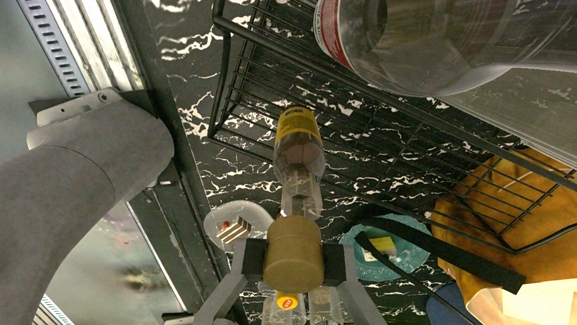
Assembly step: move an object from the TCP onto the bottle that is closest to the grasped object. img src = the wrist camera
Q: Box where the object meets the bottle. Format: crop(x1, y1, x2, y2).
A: crop(230, 165, 390, 325)
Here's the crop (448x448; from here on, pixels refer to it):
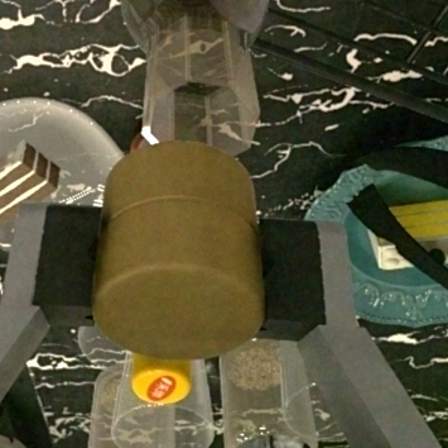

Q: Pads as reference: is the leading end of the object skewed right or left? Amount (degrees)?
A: 0 degrees

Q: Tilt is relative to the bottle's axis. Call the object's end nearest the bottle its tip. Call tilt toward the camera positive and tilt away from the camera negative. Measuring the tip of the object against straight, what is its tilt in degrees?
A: +5°

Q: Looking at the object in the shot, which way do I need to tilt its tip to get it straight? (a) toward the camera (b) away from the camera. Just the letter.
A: b

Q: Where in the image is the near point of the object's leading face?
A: x=176, y=138

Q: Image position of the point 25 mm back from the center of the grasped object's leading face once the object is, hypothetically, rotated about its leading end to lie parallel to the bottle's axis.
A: x=179, y=303

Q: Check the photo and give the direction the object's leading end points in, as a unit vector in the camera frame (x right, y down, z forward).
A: [0.02, -0.56, 0.83]

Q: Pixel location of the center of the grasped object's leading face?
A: x=178, y=191

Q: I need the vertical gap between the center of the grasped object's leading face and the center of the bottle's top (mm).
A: 8.3 mm

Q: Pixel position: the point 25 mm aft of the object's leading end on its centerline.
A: x=178, y=311

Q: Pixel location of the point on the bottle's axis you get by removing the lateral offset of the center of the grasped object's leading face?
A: x=201, y=151

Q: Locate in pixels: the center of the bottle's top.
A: x=200, y=123

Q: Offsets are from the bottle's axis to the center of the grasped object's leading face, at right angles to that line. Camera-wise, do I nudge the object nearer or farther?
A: nearer

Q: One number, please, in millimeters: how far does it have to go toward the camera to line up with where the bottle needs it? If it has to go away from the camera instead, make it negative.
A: +10.0 mm

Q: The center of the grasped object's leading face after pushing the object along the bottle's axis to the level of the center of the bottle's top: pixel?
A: x=178, y=161
